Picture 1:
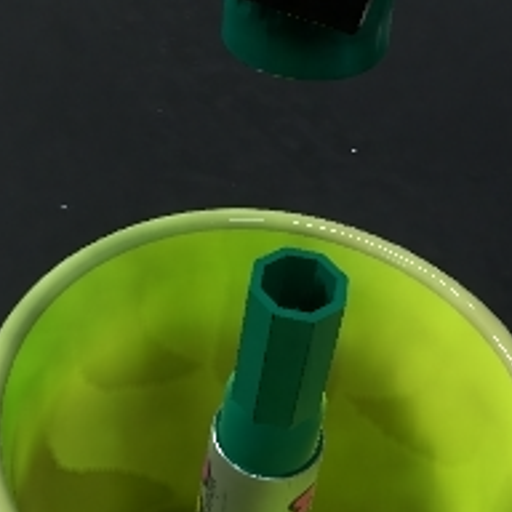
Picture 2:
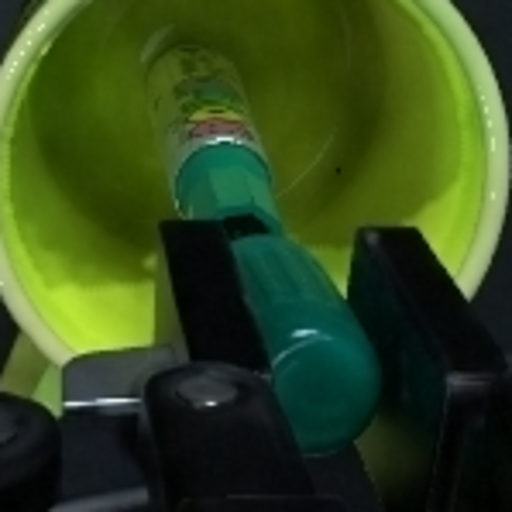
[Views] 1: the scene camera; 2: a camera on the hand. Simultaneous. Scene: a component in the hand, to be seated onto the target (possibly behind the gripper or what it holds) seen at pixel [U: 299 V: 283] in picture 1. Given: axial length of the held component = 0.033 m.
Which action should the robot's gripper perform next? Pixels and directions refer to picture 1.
Tilt the component's back end 4° to the right and 3° nearer to the camera, pivoting on its leading end. Shift the component 0.0044 m to the right and 0.0009 m further from the camera. Then guide it straight on.

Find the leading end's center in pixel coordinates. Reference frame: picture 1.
[305, 38]

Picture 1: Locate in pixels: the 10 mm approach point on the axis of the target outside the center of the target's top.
[310, 225]

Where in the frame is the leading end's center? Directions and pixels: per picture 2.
[259, 305]

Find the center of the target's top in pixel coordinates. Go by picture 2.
[241, 246]

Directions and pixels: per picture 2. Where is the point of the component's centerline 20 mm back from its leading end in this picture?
[289, 356]

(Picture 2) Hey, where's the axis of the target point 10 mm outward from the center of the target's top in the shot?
[248, 268]

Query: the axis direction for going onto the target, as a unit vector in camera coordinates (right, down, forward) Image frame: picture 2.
[0.02, -0.30, 0.95]

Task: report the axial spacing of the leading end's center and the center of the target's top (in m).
0.0366

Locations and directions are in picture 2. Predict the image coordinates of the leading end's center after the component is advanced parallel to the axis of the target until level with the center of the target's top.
[231, 218]

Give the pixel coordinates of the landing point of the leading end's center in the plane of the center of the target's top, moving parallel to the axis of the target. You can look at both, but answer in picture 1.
[263, 281]
